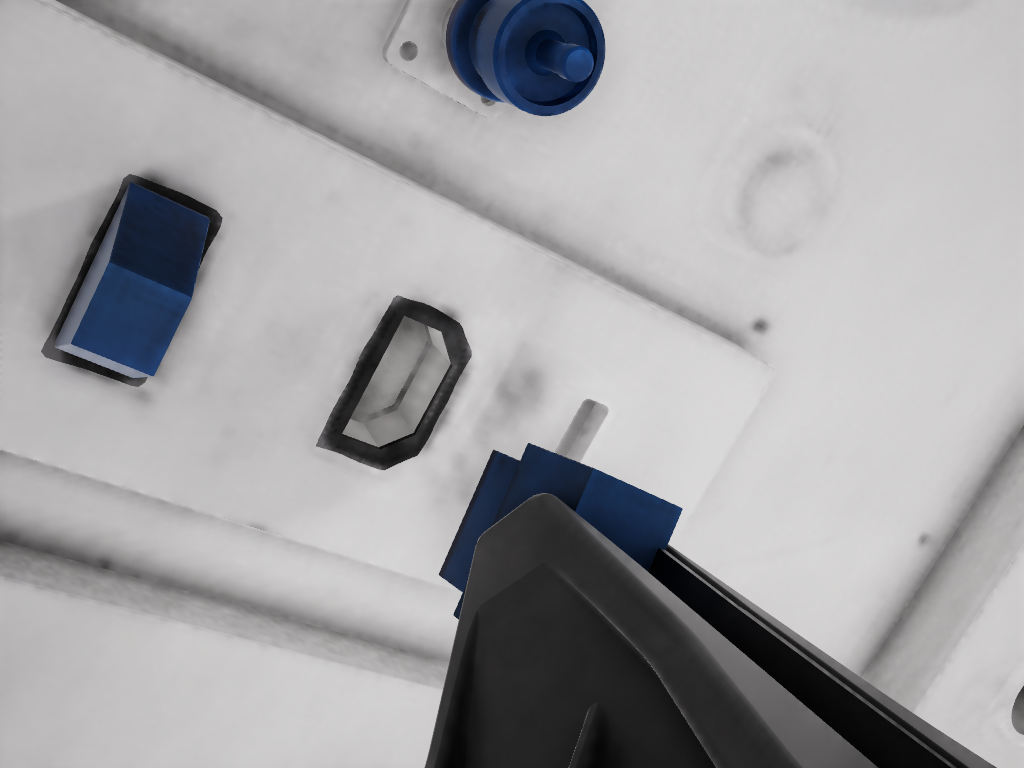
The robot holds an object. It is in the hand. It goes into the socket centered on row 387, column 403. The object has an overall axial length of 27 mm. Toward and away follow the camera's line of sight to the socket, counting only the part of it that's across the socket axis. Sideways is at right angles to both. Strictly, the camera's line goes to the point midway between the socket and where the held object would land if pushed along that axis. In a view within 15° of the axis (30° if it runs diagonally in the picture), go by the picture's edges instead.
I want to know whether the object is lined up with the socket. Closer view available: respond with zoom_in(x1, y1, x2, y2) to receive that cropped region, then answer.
zoom_in(250, 210, 630, 590)
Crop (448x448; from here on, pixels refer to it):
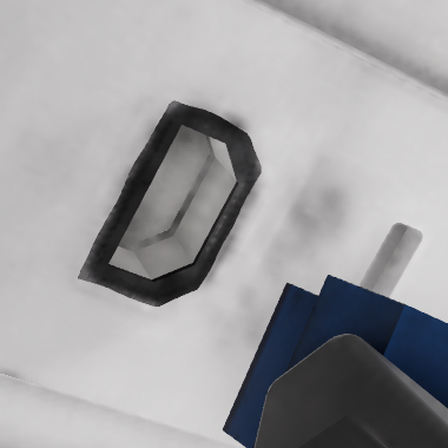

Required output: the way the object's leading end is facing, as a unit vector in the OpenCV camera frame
[-0.42, -0.13, 0.90]

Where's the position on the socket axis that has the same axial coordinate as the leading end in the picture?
(242, 289)

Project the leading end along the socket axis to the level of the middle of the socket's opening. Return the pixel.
(222, 282)

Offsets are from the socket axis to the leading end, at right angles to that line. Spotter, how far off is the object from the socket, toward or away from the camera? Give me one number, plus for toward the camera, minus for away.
-11.0 mm

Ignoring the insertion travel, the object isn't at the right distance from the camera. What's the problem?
It's too far from the camera.

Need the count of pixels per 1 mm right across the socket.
8.9

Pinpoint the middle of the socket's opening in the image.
(180, 209)

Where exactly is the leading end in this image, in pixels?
(286, 368)

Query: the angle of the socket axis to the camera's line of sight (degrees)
28.4

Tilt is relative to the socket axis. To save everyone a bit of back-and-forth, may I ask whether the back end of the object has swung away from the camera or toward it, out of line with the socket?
Toward

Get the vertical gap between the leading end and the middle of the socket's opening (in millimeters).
21.1

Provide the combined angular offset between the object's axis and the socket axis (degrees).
14.9
